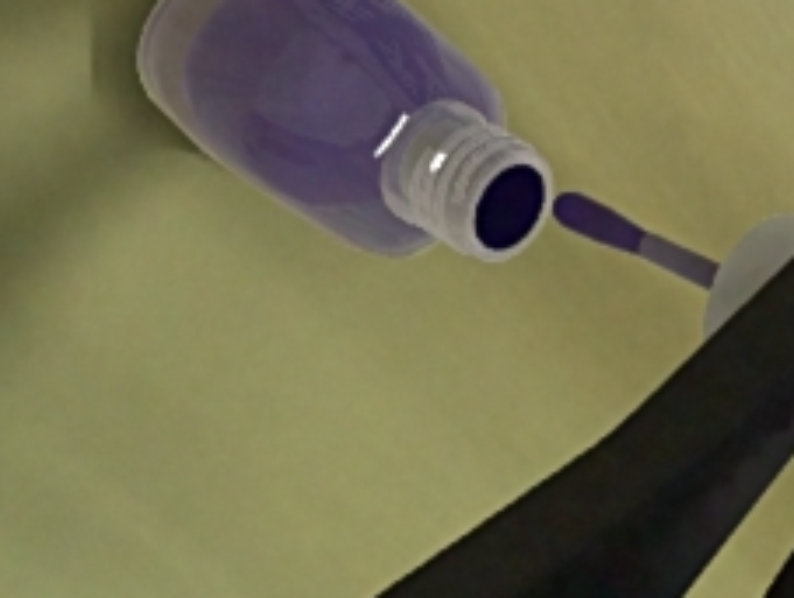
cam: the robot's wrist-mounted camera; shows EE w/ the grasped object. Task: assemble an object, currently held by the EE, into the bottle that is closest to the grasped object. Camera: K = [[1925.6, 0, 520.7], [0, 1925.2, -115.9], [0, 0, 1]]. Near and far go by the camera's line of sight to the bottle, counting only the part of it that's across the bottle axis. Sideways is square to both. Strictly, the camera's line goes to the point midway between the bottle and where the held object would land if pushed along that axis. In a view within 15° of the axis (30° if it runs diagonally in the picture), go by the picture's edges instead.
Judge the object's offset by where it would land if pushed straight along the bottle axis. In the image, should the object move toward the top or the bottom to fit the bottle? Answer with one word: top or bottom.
bottom
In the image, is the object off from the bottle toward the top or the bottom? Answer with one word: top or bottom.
top
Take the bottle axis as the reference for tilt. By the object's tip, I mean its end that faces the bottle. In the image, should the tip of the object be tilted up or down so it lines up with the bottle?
up
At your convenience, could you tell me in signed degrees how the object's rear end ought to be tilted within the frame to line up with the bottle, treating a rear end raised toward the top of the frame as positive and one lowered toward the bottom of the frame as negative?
-4°
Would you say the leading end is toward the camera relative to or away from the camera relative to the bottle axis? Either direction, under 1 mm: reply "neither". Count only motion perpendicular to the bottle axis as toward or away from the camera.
away
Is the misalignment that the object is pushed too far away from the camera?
Yes
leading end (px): [561, 205]
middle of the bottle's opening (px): [510, 207]
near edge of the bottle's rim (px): [483, 191]
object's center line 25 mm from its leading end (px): [743, 291]
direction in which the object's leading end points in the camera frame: [-0.66, -0.20, 0.72]
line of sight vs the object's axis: 48°
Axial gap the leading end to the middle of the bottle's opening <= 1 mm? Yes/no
yes
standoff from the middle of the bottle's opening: 0.3 mm
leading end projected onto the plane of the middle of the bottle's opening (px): [560, 204]
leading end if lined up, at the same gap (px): [512, 208]
